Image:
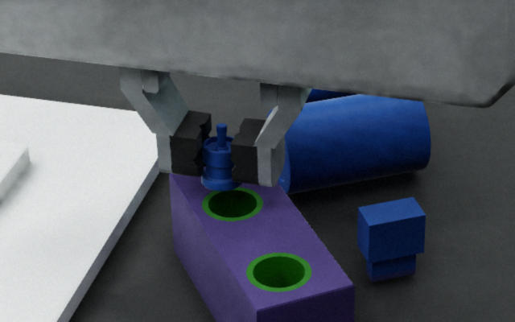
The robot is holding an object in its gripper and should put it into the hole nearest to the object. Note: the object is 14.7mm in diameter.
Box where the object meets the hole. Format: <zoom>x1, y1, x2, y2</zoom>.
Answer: <zoom>150, 120, 310, 280</zoom>
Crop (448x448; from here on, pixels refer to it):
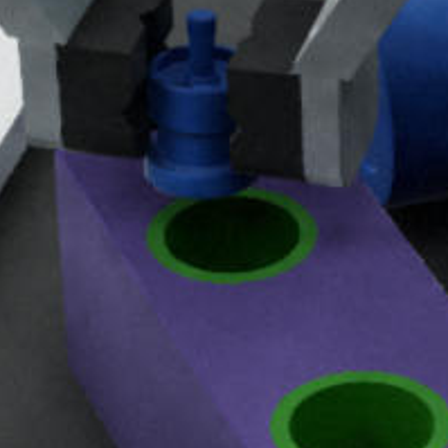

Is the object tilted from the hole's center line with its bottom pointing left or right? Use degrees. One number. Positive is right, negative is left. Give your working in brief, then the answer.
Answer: Bottom at (202, 173)
20 mm back along its center line: (201, 31)
If it were straight, that would be at (196, 38)
The difference has a component of 4.9 px right
At about 8.1 px/mm, that's 4.9 / 8.1 = 0.6 mm
Its rear end leans asin(0.6 / 20) = 2° that way, so its bottom points left
Answer: -2

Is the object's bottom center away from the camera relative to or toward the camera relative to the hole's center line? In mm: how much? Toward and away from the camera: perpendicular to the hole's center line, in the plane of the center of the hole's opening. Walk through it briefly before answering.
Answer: Bottom at (202, 173), hole at (231, 234)
Gap along the axis ≈ 5.5 mm
Pushed straight in, it lands at (204, 209)
Its miss has a component of 25.7 px away from the camera
Scale that way ≈ 4.46 px/mm
Offset = 25.7 / 4.46 = 5.8 mm
Answer: away, 5.8 mm

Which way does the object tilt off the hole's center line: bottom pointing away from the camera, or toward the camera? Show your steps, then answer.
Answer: If it were straight, the object would be seen about 56° from end-on
It's seen about 62° from end-on
Its rear end leans 62 - 56 = 6° away from the camera, so its bottom points toward the camera
Answer: toward

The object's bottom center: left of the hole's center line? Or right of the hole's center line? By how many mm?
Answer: left, 3.4 mm
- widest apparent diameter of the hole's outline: 137 px
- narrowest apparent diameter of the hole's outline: 77 px
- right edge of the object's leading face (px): (261, 172)
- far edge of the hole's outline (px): (230, 196)
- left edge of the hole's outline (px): (163, 237)
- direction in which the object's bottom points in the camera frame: [0.00, 0.89, 0.46]
